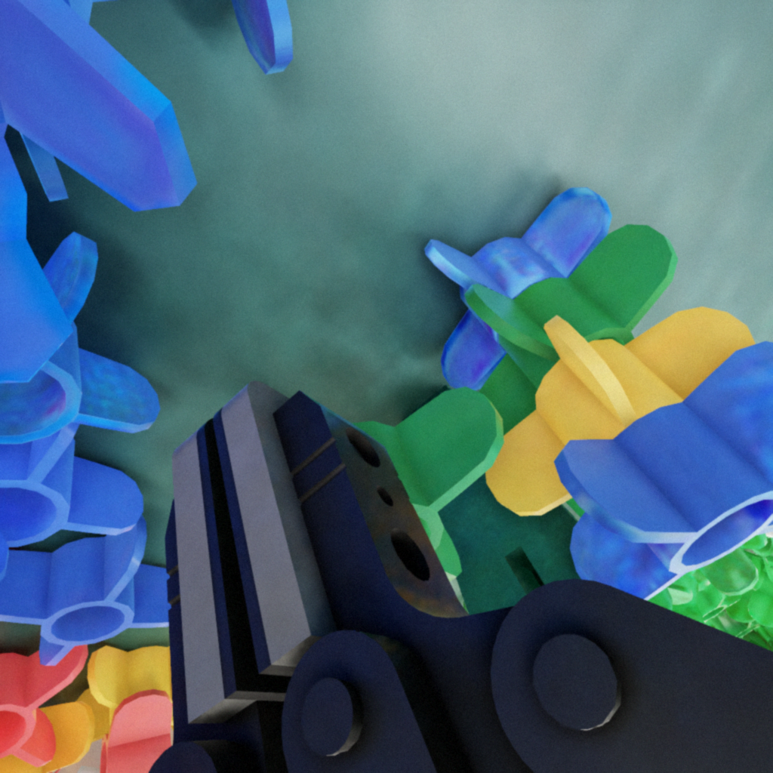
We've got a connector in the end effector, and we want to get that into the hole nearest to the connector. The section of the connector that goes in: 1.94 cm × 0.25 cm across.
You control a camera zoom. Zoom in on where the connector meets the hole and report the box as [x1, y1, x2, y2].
[320, 490, 580, 750]
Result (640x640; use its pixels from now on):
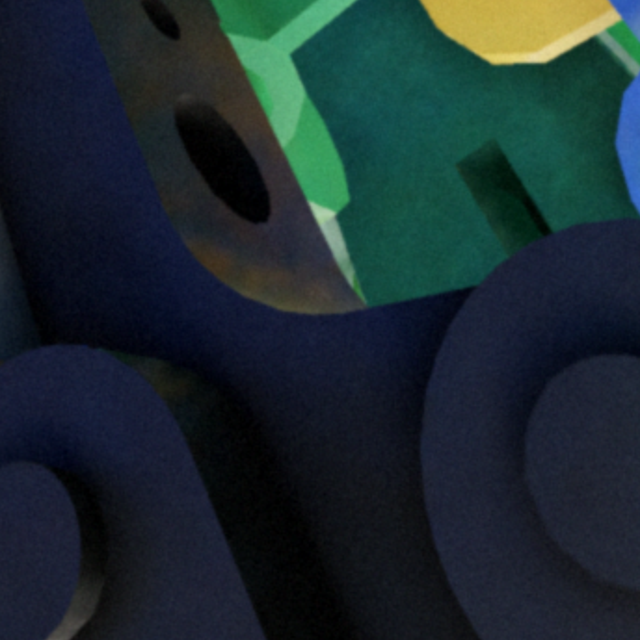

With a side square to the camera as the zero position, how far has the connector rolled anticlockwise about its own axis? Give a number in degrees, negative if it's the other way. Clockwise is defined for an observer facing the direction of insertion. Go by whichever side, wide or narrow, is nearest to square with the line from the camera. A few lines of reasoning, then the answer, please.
Across its leading end, its midline runs from [310, 158] to [332, 142]
Square to the camera, that would run from [314, 163] to [328, 137]
So it's rolled about 31° clockwise
=> -31

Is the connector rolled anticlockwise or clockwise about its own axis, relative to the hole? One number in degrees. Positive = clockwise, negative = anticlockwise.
+1

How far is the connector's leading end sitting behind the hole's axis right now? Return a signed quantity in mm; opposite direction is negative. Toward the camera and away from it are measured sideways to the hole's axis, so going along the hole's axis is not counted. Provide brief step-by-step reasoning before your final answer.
Leading end at [321, 150], hole at [535, 253]
Gap along the axis ≈ 17.8 mm
Pushed straight in, it lands at [410, 192]
Its miss has a component of 139.1 px away from the viewer
Scale that way ≈ 10.44 px/mm
Offset = 139.1 / 10.44 = 13.3 mm
=> +13.3

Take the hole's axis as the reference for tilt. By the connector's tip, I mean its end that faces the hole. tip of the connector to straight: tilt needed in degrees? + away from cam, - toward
+5°

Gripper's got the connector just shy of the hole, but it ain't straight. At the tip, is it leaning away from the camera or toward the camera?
Toward

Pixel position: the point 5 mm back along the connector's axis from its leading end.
[290, 131]

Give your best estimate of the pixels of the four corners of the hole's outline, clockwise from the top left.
[454, 164], [493, 137], [628, 355], [582, 384]

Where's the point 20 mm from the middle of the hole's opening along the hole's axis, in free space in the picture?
[442, 210]

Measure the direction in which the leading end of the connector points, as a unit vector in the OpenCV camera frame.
[0.60, 0.51, 0.62]

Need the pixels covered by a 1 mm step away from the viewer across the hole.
11.3

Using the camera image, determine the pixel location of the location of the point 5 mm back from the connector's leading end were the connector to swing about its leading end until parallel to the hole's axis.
[292, 137]
